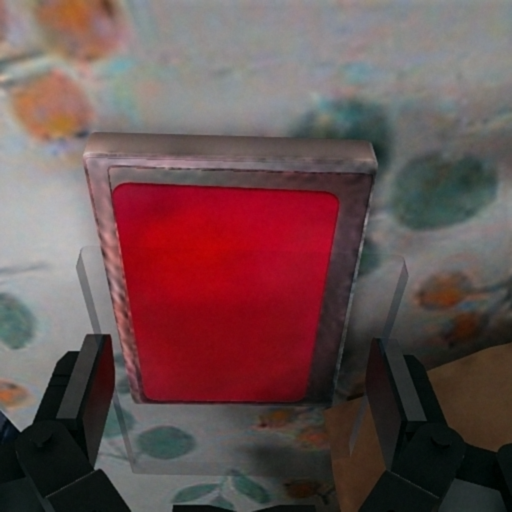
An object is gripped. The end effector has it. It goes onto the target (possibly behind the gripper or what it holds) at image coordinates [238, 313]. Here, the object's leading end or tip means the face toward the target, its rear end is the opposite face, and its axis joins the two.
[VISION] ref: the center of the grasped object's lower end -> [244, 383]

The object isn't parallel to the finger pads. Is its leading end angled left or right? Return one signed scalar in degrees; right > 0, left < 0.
0
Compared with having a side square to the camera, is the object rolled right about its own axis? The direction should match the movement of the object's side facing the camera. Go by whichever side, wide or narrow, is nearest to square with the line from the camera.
yes
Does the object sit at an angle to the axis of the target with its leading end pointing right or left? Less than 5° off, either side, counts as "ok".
ok
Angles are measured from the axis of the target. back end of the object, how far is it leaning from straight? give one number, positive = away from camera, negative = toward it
+3°
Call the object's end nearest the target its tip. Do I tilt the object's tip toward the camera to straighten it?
No.
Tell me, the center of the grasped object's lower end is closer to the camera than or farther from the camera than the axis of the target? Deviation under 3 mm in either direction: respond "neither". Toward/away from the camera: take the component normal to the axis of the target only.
farther
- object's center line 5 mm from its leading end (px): [244, 396]
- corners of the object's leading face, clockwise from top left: [78, 245], [420, 253], [342, 464], [135, 462]
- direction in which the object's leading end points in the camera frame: [-0.01, -0.73, 0.68]
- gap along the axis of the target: 22 mm
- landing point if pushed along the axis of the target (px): [243, 329]
